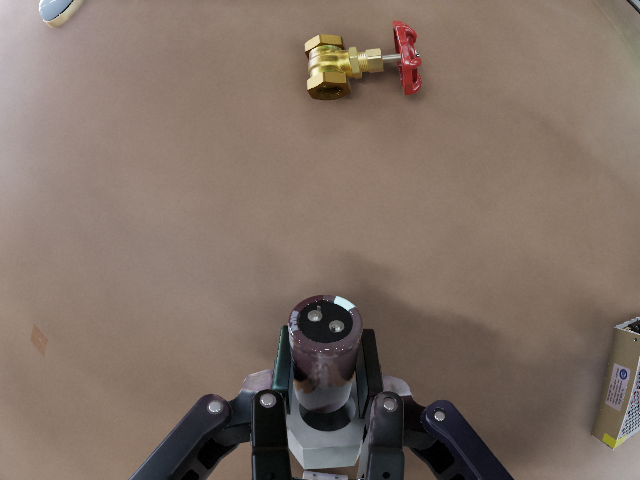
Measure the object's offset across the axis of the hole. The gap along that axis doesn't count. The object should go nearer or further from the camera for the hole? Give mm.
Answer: Nearer, 5.7 mm.
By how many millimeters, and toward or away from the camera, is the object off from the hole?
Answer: 5.7 mm away from the camera.
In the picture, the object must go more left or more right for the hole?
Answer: More right
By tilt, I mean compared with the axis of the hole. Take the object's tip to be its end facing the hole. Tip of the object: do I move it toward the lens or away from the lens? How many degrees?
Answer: Toward the lens, 8°
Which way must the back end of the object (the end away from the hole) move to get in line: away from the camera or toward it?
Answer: Away from the camera
